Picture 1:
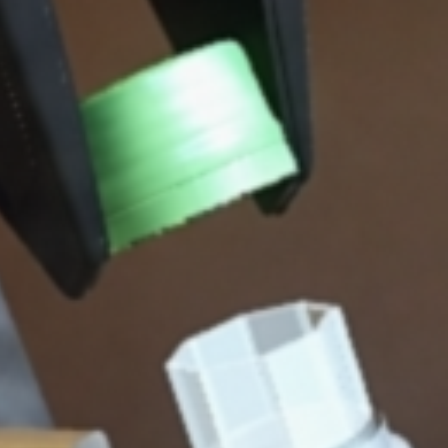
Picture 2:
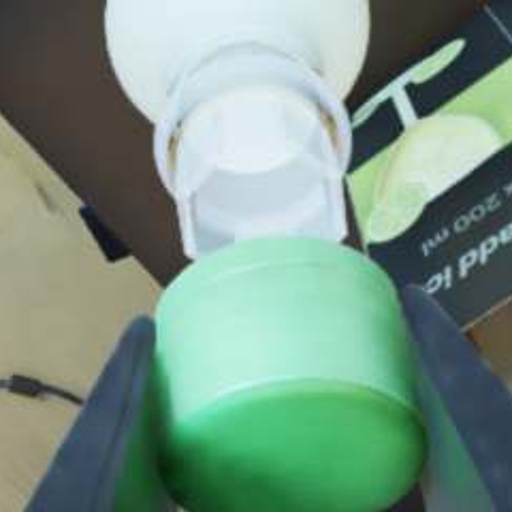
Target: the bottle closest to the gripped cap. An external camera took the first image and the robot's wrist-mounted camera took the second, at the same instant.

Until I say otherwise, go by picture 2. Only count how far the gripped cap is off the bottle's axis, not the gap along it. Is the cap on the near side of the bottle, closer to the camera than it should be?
No

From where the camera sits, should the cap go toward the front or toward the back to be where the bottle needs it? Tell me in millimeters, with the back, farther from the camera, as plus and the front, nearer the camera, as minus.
-4.6 mm

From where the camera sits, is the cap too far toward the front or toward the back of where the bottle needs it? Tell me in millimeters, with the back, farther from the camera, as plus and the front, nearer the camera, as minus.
+4.6 mm

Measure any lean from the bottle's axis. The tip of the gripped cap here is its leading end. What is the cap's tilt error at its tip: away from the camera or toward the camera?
The tip is off by 14° toward the camera.

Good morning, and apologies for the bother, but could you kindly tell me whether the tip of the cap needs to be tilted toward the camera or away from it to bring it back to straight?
Away
